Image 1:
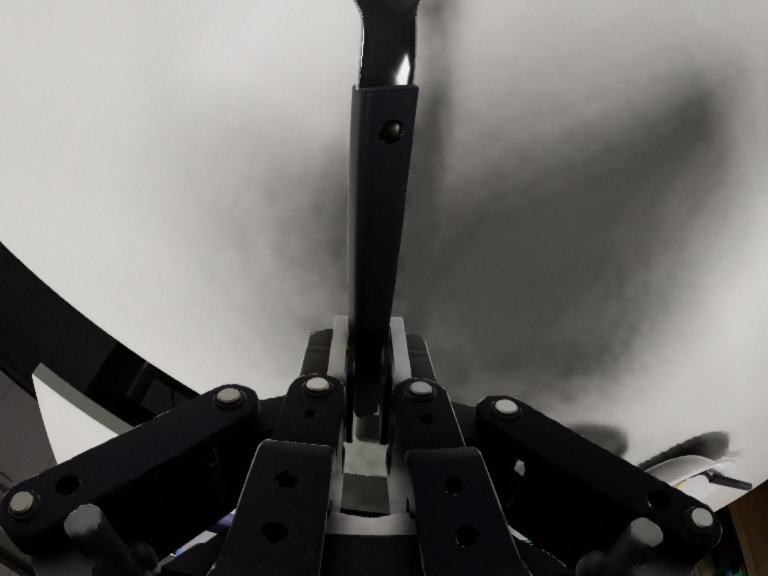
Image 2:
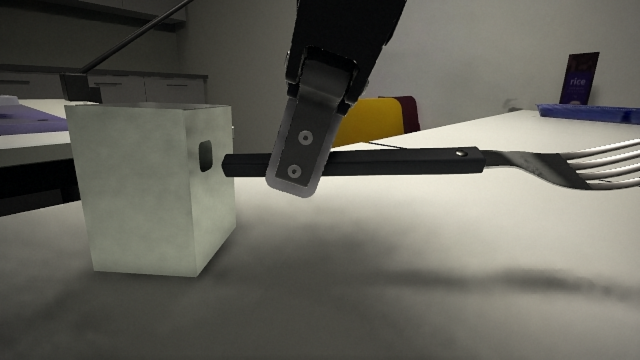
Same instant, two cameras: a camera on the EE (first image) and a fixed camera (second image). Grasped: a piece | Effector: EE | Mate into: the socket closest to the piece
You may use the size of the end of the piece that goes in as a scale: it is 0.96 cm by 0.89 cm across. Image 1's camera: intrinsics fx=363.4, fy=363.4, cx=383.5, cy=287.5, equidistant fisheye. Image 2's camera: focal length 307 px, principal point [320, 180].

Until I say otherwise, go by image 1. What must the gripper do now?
Swing the piece's tail end 4° further from the camera, pivoting on its leading end. Turn it 29° clockwise, as seen from its tail end. Shift the piece 4.6 mm to the right and 5.1 mm nearer to the camera. Then push it straight in.

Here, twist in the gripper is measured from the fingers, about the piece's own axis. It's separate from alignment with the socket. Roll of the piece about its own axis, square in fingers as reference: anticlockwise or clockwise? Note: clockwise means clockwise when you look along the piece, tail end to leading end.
anticlockwise

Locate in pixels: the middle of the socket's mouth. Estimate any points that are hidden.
[373, 428]

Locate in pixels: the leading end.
[364, 407]

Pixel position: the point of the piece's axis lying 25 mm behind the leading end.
[366, 370]

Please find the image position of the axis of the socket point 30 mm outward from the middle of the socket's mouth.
[380, 382]

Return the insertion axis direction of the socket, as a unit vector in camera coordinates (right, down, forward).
[-0.09, 0.79, 0.61]

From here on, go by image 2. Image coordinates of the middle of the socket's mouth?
[206, 156]

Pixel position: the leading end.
[225, 165]

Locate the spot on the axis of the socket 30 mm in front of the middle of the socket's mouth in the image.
[275, 159]

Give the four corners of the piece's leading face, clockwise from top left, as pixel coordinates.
[224, 152], [229, 166], [225, 179], [219, 165]

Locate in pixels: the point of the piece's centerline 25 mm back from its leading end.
[280, 164]

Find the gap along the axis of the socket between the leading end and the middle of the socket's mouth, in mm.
6.4

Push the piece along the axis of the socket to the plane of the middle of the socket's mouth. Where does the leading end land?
[211, 165]

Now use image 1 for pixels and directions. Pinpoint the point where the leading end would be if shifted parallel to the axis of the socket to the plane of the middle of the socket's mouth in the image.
[363, 416]

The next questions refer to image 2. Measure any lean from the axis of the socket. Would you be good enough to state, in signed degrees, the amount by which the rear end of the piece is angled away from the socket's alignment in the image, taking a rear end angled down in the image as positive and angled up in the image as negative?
-4°

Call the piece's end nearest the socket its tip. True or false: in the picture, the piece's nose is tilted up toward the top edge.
False

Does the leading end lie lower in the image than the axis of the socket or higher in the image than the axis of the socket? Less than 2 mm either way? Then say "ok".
lower

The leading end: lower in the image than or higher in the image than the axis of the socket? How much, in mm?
3.9 mm lower
